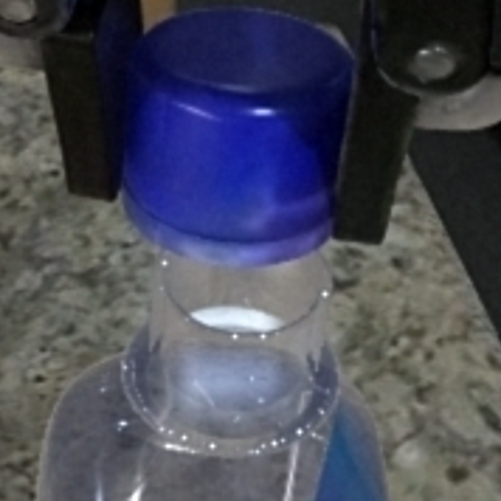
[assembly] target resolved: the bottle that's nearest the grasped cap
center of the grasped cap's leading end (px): [231, 200]
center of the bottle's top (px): [243, 276]
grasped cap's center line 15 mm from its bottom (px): [241, 105]
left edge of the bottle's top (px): [152, 266]
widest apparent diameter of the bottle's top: 181 px
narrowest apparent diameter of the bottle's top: 123 px
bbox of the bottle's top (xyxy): [153, 218, 333, 341]
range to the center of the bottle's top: 14.5 cm
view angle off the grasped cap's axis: 56°
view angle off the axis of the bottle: 48°
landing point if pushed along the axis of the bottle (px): [227, 243]
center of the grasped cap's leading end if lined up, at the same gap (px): [248, 232]
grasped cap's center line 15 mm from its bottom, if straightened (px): [239, 109]

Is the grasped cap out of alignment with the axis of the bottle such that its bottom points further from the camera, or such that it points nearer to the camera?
nearer

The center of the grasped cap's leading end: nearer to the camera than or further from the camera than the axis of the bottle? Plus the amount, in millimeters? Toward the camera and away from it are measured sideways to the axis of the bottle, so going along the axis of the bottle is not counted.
further, 6.5 mm

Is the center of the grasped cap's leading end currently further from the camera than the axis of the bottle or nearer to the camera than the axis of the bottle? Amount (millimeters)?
further, 6.5 mm

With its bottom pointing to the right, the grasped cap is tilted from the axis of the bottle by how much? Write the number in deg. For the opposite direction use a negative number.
-1
